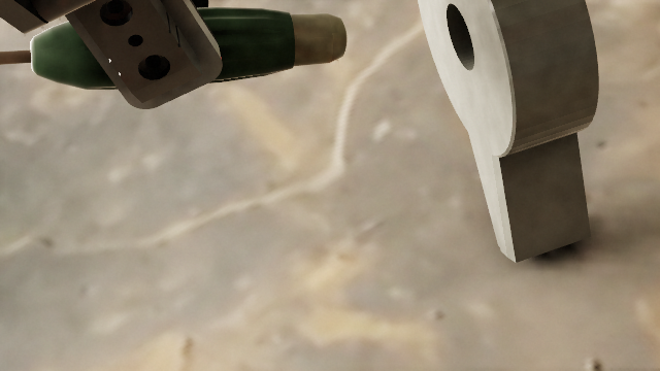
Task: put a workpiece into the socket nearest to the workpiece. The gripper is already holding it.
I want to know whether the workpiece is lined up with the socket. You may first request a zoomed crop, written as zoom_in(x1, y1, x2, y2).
zoom_in(160, 0, 500, 340)
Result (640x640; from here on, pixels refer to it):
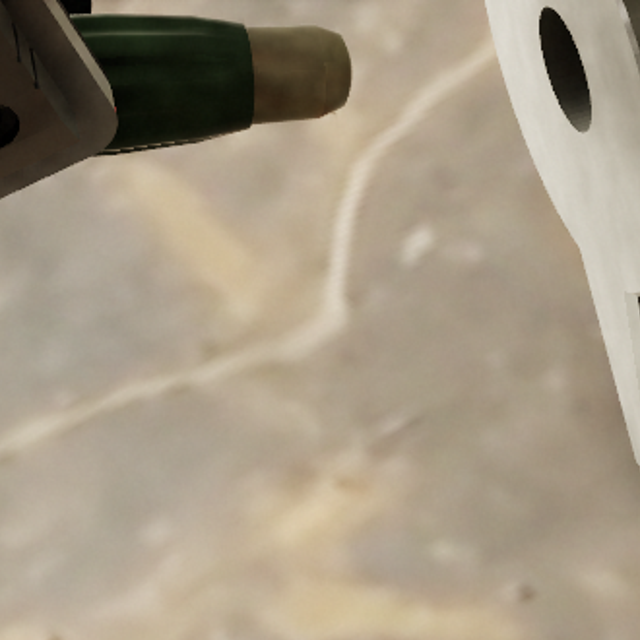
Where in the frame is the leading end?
x=349, y=69
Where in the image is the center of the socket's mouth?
x=565, y=70
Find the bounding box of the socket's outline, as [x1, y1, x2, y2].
[539, 6, 591, 133]
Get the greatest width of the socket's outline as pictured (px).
132 px
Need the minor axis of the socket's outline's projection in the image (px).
37 px
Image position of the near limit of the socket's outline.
x=583, y=65
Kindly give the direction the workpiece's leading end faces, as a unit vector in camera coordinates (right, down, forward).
[0.98, -0.08, 0.19]
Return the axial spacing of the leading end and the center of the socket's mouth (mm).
26 mm
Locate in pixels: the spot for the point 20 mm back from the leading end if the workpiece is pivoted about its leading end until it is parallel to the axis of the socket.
x=188, y=120
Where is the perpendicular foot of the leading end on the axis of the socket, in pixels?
x=360, y=135
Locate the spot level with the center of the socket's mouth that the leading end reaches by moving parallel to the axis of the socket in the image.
x=556, y=4
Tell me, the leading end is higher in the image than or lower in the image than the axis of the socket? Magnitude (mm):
Higher, 8 mm
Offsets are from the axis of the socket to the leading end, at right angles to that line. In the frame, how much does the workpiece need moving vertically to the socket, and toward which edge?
8 mm, toward the bottom edge
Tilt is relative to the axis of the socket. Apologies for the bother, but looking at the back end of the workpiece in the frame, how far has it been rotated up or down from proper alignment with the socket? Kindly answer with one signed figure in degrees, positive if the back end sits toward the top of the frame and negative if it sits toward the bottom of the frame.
+14°
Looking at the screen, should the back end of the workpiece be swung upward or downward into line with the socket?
downward
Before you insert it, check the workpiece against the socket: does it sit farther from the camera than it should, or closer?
Closer
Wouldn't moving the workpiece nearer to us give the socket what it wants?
No
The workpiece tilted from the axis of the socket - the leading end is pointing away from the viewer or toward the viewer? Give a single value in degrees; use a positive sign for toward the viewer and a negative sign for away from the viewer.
0
